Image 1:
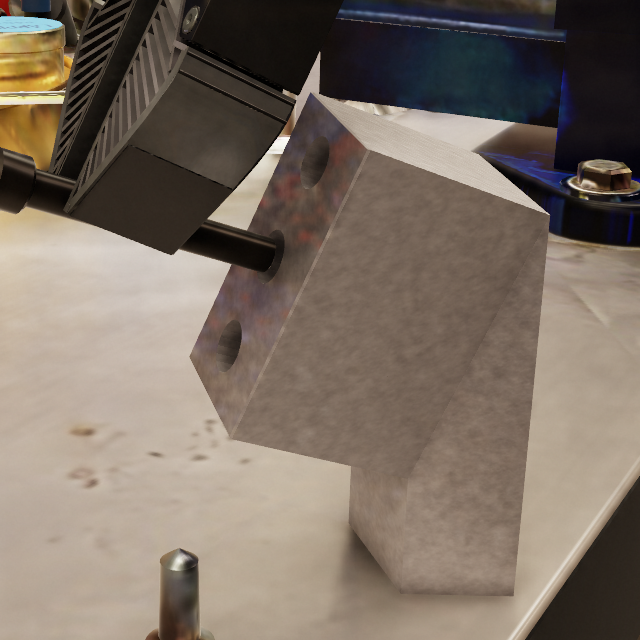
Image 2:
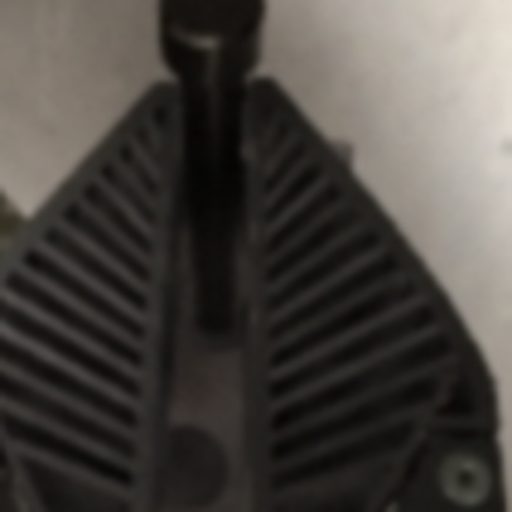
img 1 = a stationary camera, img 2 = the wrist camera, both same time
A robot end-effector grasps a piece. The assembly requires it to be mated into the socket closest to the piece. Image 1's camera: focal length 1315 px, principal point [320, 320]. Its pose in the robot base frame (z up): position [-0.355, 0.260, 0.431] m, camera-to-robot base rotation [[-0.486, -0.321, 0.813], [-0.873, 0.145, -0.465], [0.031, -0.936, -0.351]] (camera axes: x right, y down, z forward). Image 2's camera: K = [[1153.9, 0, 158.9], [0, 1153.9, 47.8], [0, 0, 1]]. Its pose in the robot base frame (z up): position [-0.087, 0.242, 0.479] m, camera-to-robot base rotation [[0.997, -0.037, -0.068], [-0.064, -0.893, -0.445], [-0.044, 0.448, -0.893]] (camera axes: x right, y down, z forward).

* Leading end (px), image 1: [267, 255]
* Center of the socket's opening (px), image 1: [270, 256]
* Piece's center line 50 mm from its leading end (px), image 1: [72, 199]
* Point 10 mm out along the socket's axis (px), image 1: [233, 245]
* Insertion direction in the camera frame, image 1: [0.85, 0.24, 0.47]
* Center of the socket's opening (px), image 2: [214, 313]
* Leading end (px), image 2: [215, 311]
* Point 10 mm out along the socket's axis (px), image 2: [219, 280]
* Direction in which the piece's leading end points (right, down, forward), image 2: [0.04, 0.67, 0.74]
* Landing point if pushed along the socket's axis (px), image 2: [215, 314]
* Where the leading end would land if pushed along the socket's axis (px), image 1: [270, 256]
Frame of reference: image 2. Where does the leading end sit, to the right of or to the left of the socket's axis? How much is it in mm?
0 mm
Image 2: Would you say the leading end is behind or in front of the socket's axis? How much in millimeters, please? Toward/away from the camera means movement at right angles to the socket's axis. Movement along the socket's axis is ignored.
0 mm
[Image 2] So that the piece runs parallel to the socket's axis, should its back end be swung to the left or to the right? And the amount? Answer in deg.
Right, 4 degrees
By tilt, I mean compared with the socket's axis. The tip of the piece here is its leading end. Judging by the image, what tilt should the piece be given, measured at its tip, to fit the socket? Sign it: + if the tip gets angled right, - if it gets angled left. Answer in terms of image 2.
-4°
